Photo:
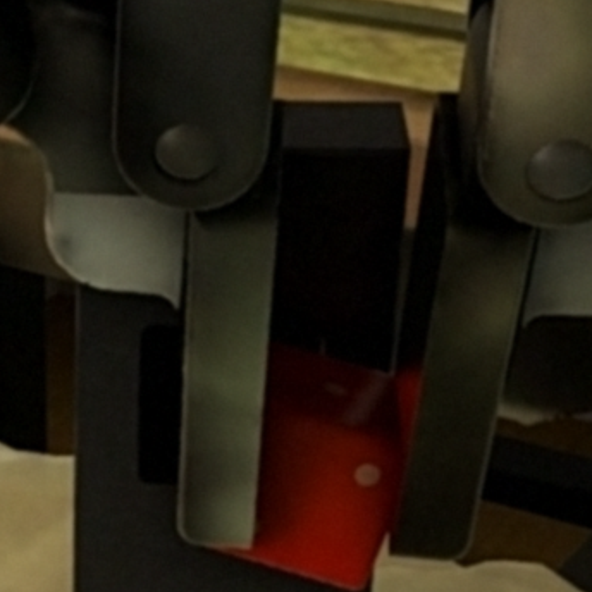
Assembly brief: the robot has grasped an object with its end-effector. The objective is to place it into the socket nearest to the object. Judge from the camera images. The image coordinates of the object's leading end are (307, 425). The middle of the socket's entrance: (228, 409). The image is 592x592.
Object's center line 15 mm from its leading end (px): (307, 495)
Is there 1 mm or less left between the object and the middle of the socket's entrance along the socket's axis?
No
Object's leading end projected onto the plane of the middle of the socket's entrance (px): (306, 406)
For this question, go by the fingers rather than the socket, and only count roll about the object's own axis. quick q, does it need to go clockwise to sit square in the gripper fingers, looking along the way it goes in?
no
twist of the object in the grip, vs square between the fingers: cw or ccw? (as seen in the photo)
cw
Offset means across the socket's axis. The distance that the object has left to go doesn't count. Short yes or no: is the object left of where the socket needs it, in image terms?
No
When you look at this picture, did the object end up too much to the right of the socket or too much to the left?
right
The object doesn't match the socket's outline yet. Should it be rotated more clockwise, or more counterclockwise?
It should be rotated more counterclockwise.
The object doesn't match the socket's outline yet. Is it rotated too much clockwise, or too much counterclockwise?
It's rotated too much clockwise.
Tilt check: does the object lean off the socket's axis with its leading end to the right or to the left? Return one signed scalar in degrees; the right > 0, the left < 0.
+1
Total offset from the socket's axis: 7.7 mm
